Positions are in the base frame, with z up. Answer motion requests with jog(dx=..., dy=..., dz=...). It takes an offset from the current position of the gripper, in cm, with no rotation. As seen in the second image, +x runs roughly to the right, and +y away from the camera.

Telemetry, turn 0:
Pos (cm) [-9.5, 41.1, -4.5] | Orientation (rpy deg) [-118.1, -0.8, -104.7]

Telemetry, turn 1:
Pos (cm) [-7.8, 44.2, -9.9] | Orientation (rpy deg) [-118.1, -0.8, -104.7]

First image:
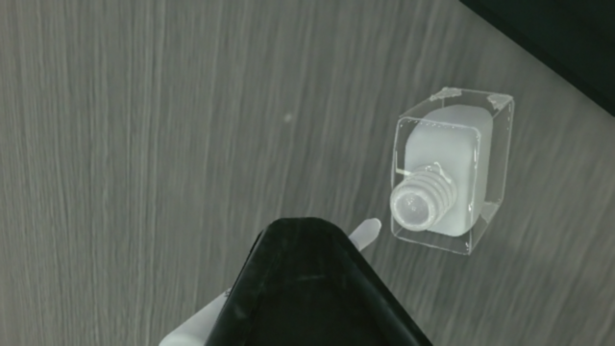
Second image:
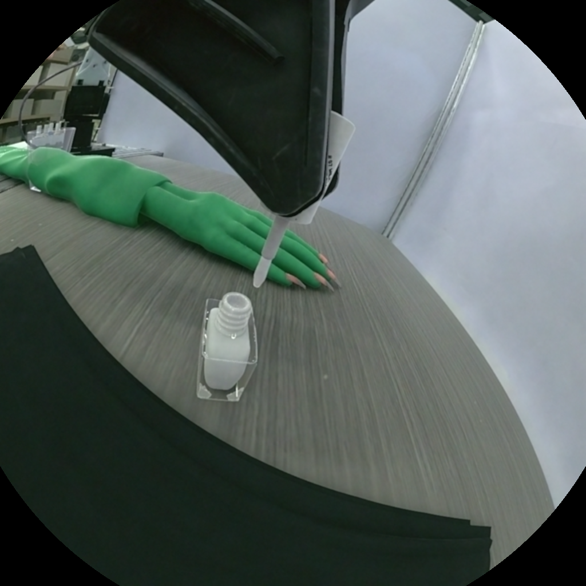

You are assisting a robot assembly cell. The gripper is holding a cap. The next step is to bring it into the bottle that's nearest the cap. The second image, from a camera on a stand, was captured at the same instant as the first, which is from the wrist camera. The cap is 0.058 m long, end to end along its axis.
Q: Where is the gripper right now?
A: [-7.8, 44.2, -9.9]
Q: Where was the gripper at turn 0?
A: [-9.5, 41.1, -4.5]
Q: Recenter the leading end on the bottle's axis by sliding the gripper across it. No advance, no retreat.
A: jog(dx=-0.5, dy=-0.2, dz=0.0)
